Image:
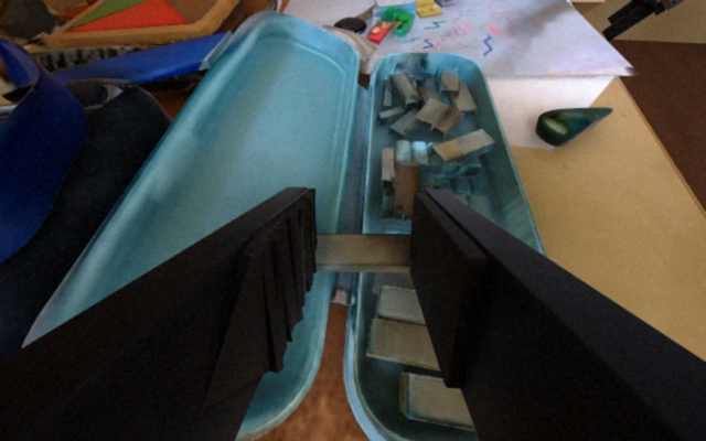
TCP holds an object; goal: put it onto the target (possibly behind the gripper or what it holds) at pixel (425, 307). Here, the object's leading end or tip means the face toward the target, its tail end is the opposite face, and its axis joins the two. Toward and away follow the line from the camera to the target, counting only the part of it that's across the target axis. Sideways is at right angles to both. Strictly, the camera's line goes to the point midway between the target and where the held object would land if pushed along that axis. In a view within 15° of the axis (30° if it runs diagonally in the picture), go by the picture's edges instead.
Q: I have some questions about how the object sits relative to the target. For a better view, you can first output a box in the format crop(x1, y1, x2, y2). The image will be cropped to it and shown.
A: crop(200, 81, 560, 441)
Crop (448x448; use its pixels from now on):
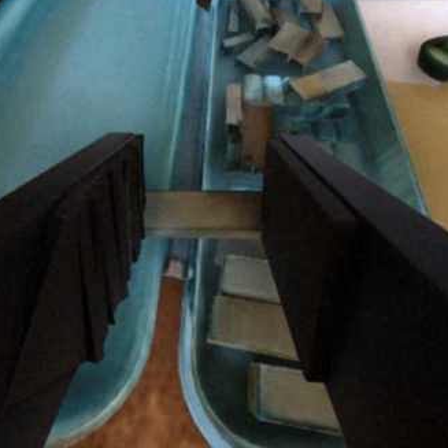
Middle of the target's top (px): (279, 282)
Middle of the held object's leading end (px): (202, 218)
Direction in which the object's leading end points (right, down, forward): [0.03, 0.51, 0.86]
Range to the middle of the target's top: 9.6 cm
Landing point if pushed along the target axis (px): (202, 227)
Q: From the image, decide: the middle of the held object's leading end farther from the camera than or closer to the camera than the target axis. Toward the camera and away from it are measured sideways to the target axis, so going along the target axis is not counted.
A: Farther
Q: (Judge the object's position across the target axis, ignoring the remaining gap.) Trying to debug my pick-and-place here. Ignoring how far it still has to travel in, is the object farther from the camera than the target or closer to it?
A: Farther
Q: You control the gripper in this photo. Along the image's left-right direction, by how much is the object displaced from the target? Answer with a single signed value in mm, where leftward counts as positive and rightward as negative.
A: +26 mm
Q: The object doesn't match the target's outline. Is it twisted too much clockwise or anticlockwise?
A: anticlockwise
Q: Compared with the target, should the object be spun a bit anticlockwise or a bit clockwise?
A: clockwise
